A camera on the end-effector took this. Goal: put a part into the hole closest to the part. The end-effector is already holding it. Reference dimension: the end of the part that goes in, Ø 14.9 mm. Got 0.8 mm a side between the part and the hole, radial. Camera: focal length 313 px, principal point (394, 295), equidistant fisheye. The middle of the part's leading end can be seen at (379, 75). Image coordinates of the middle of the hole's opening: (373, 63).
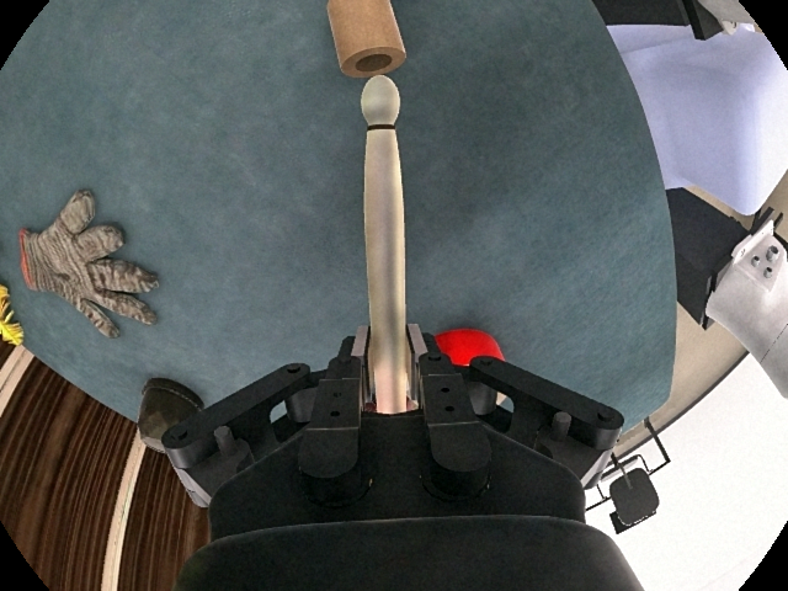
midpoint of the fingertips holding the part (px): (389, 348)
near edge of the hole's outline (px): (371, 54)
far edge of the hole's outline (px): (375, 70)
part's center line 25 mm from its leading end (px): (381, 134)
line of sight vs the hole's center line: 62°
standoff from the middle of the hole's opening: 12.2 mm
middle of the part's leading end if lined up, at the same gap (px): (379, 86)
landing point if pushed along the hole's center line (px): (373, 51)
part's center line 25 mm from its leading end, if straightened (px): (393, 131)
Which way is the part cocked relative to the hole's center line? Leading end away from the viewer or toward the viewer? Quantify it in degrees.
toward, 9°
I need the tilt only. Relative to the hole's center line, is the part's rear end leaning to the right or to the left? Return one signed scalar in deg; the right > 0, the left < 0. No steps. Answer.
-11
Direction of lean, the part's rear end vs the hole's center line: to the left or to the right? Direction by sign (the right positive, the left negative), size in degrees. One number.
-11
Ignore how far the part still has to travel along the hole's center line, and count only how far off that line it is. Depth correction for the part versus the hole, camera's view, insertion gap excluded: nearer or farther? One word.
farther
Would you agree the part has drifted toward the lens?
Yes
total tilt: 14°
